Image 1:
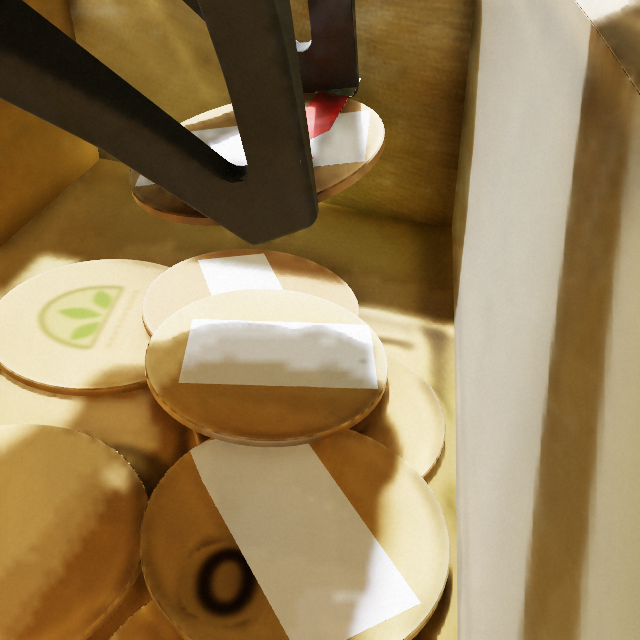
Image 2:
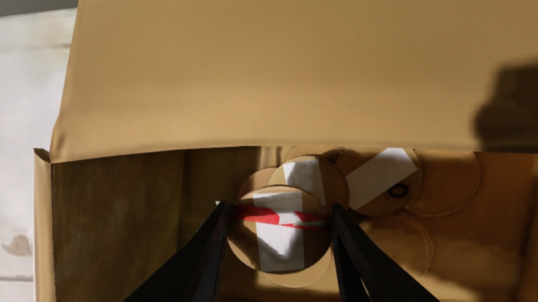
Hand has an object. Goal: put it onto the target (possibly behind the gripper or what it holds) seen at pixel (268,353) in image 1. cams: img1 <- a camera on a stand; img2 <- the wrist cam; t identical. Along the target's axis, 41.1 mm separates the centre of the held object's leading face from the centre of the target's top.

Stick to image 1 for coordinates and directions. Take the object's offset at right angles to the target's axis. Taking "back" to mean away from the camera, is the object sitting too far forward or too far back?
too far back
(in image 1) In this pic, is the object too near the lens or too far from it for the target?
Too far
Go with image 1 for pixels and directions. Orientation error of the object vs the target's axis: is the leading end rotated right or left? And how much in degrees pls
right, 14 deg
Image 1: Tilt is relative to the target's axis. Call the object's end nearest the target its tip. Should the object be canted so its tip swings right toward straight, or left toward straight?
Left
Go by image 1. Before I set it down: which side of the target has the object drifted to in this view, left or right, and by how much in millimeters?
Left, 4.2 millimeters
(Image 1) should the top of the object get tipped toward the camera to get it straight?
no
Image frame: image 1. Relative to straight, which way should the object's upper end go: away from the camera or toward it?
Its upper end should go away from the camera.
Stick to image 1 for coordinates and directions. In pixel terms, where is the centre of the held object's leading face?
(257, 155)
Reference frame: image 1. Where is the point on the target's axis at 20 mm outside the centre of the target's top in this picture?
(271, 280)
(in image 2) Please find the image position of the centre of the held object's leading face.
(279, 231)
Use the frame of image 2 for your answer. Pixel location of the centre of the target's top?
(307, 196)
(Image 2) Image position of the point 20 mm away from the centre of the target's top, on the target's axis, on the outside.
(308, 206)
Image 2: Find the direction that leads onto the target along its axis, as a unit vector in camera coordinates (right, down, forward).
[0.13, -0.11, 0.99]
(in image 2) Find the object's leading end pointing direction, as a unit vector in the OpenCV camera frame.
[0.03, -0.34, 0.94]
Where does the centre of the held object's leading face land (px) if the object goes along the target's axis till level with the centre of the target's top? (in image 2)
(284, 205)
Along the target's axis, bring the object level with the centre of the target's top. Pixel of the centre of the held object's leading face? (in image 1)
(252, 310)
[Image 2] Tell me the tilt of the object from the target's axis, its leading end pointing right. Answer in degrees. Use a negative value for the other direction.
-6
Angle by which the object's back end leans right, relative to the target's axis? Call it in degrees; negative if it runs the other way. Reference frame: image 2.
6
